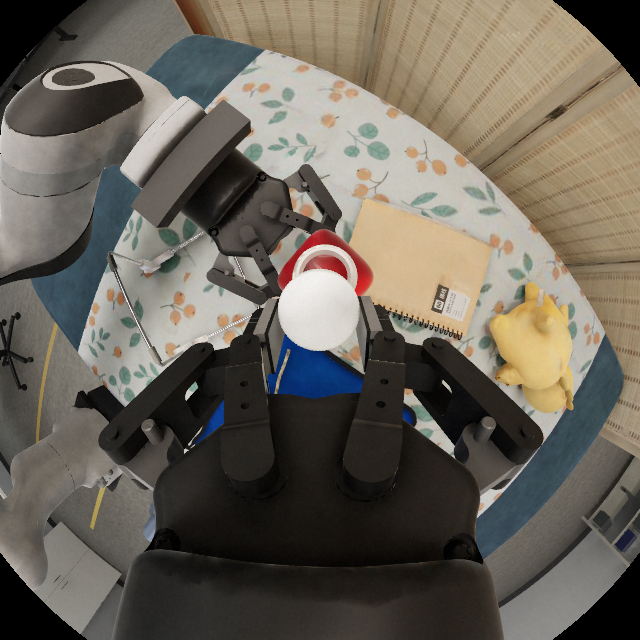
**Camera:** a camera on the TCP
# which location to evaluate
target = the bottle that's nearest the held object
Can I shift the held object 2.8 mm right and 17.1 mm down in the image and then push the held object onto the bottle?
Not yet. That move goes the wrong way. Tilt the held object's top 6.2° up in the image, pivoting on its bottom. Move the held object 2.8 mm right and 17.1 mm up in the image. Then guide it straight on.
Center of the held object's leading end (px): (319, 306)
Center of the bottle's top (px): (324, 275)
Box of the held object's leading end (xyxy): [282, 268, 357, 342]
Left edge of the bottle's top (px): (295, 275)
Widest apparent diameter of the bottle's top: 59 px
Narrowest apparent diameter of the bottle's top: 58 px
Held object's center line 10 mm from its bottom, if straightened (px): (318, 307)
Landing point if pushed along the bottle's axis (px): (319, 305)
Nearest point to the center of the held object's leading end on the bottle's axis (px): (324, 274)
